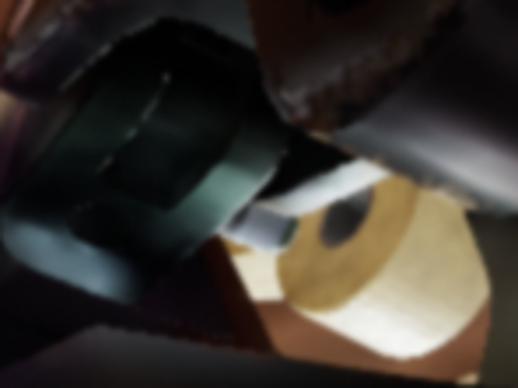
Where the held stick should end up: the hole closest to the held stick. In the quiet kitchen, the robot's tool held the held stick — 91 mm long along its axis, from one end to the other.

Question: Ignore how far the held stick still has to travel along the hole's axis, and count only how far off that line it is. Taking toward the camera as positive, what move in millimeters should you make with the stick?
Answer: -5 mm
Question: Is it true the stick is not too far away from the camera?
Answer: Yes
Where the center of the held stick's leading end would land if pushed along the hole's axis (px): (336, 260)
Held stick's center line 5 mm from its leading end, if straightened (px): (258, 216)
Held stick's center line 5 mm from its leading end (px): (256, 220)
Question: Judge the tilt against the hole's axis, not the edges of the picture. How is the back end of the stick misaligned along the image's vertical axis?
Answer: Tilted down
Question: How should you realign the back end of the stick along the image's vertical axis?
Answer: Tilt it up
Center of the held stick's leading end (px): (284, 231)
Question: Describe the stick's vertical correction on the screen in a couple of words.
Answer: Move it up
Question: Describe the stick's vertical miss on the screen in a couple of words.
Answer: Too far down
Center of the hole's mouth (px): (346, 212)
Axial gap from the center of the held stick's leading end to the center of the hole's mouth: 10 mm
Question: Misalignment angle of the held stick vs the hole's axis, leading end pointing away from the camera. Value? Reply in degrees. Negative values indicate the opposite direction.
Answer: 1
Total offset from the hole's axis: 8 mm
